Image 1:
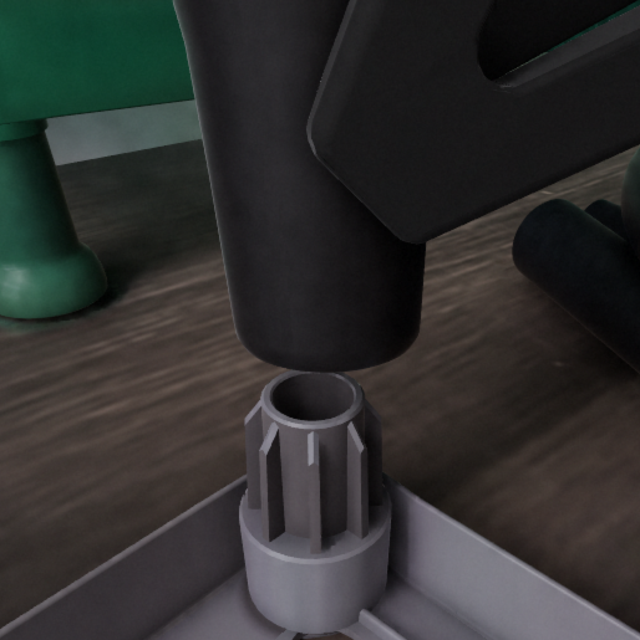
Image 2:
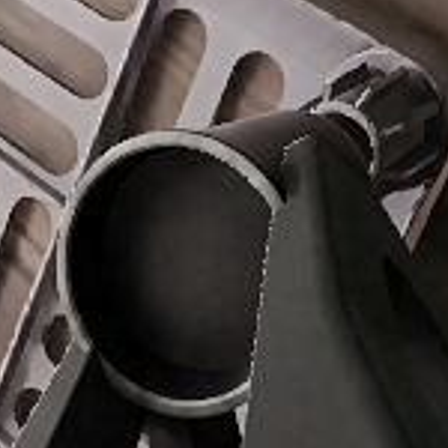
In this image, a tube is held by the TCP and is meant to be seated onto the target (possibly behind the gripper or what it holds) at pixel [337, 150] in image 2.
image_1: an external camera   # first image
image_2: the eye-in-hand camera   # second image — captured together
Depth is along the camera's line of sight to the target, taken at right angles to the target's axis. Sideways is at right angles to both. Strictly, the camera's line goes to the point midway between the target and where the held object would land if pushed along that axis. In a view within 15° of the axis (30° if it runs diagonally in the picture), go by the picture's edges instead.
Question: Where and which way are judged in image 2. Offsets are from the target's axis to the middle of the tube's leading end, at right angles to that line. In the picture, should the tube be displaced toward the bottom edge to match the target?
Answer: No
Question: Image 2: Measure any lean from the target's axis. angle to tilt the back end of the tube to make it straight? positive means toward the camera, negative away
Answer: -8°
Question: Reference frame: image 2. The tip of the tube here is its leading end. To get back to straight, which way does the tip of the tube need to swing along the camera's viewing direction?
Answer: Toward the camera
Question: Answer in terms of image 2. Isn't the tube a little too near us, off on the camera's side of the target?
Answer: No
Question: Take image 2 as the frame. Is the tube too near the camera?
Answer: No
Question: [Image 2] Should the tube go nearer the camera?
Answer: Yes
